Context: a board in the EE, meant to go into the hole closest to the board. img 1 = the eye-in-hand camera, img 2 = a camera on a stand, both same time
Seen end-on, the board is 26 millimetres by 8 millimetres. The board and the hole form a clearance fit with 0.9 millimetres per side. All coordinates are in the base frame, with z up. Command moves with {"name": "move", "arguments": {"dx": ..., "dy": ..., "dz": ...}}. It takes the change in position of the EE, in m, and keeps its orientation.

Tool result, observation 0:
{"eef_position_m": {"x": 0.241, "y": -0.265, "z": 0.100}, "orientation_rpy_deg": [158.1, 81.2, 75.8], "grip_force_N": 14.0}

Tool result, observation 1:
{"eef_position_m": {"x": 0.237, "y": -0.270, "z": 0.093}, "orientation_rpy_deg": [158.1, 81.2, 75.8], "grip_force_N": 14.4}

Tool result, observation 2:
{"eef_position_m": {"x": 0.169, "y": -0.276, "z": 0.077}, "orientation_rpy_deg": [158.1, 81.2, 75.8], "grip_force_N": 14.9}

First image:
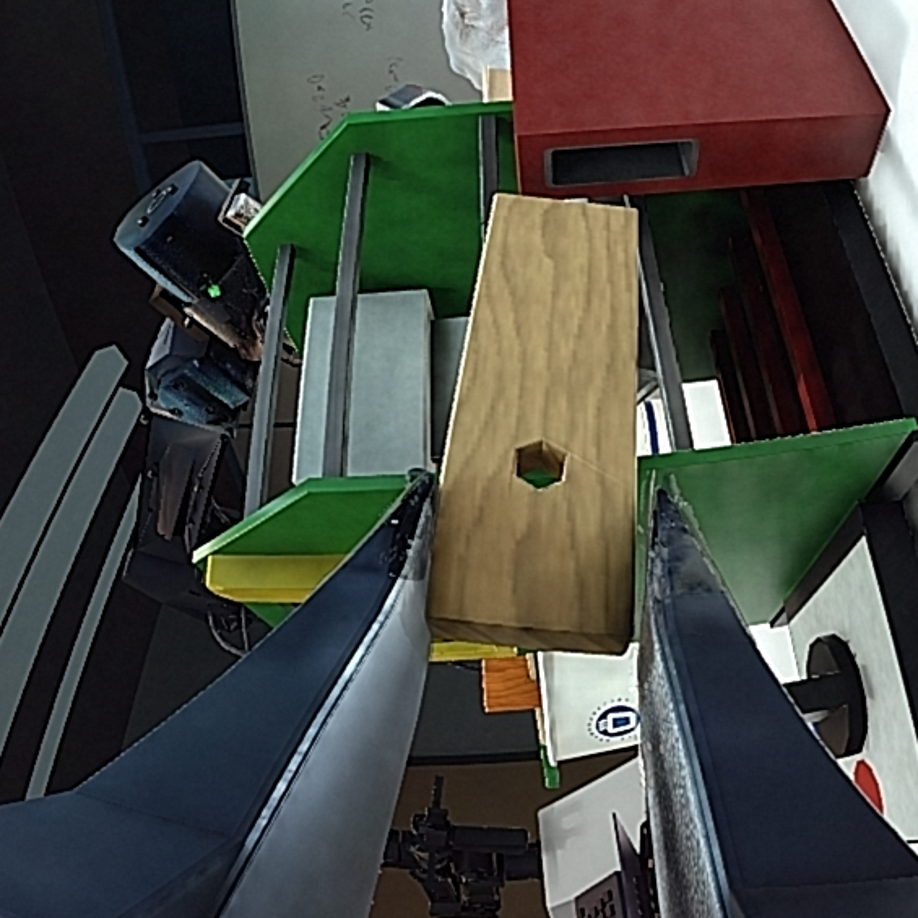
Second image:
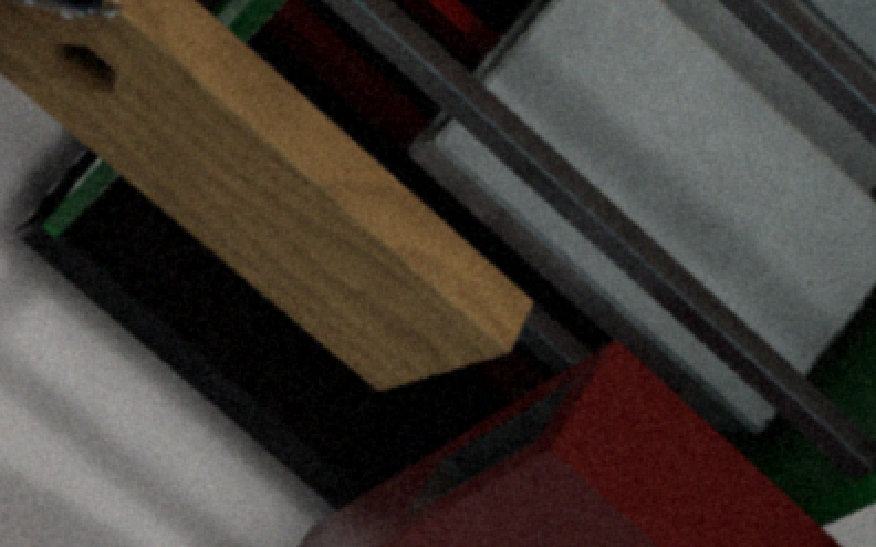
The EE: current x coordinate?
0.169
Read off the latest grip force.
14.9 N
